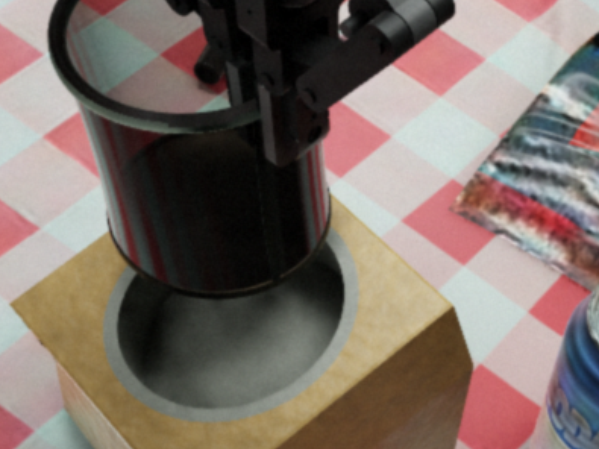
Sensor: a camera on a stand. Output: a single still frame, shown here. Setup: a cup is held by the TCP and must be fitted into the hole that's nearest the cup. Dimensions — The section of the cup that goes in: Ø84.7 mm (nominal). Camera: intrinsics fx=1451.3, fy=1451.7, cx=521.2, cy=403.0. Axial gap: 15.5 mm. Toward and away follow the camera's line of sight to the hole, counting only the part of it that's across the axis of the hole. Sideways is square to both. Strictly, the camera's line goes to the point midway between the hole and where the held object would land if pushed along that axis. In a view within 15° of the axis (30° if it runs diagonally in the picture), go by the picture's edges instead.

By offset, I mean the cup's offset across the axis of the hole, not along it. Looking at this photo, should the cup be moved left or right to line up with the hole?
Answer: It should be moved left.
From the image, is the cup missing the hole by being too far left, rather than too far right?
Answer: No
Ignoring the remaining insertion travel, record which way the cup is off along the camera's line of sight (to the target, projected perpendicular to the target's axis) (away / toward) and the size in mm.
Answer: Away, 30.6 mm
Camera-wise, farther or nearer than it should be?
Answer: Farther
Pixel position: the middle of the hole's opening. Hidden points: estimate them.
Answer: (230, 307)
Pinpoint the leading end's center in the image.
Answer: (221, 211)
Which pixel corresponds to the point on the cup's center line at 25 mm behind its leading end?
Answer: (214, 167)
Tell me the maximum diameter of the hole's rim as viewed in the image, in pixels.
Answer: 236
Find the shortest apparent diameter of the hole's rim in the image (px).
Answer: 185
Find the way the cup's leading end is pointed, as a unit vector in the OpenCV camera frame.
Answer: [-0.07, 0.53, 0.84]
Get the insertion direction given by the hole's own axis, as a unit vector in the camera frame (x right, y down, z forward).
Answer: [0.14, 0.49, 0.86]
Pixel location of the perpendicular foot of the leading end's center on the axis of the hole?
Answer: (217, 284)
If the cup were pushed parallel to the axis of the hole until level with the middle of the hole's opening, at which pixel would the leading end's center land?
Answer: (234, 235)
